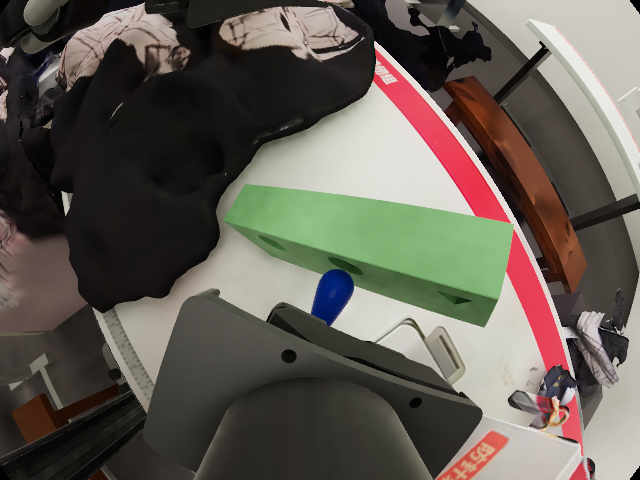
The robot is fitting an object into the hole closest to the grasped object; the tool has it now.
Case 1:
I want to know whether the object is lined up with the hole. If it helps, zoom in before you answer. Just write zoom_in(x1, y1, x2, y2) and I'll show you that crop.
zoom_in(310, 230, 420, 340)
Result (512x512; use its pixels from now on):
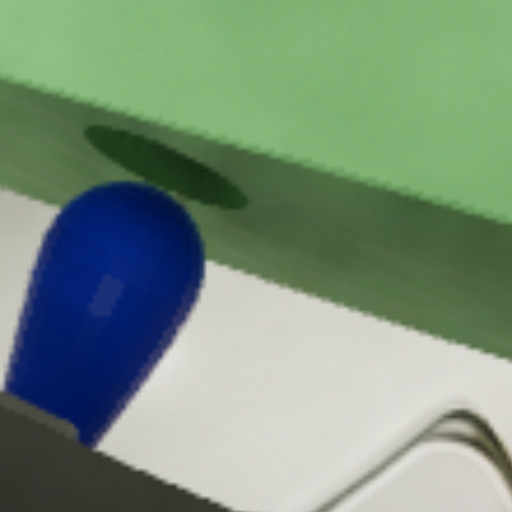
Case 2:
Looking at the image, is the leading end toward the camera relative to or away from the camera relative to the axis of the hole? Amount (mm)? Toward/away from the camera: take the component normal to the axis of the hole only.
Unclear from this view: somewhere between 9 mm toward and 3 mm away. A closer look or another angle would help.
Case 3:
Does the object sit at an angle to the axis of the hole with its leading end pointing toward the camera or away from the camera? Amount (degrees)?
15° toward
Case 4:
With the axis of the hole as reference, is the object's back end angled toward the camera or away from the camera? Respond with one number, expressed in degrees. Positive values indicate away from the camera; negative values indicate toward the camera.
15
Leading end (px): x=158, y=188
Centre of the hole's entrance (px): x=165, y=169
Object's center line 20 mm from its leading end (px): x=92, y=329
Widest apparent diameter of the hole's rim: 181 px
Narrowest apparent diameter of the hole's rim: 40 px
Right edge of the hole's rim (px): x=247, y=206
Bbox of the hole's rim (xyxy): [83, 126, 248, 209]
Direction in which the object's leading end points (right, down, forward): [0.41, -0.91, 0.02]
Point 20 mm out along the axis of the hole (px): x=100, y=308
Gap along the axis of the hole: 3 mm
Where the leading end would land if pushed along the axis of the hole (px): x=168, y=164
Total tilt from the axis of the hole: 15°
